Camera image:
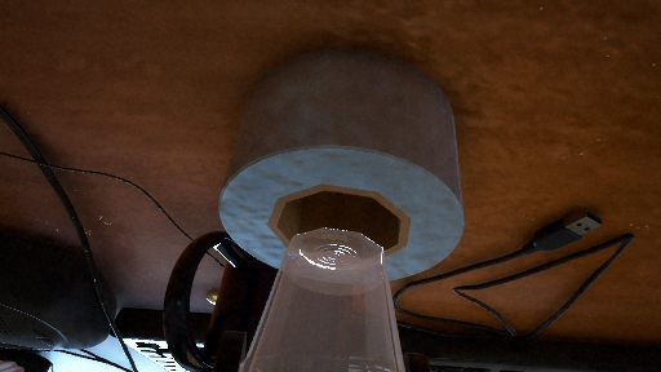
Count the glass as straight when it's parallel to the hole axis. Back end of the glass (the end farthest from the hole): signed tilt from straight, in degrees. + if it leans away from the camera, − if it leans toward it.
2°
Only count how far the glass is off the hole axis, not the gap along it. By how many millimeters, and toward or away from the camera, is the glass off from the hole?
11.8 mm toward the camera.
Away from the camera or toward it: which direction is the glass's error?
Toward the camera.
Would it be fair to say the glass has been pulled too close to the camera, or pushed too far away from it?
pulled
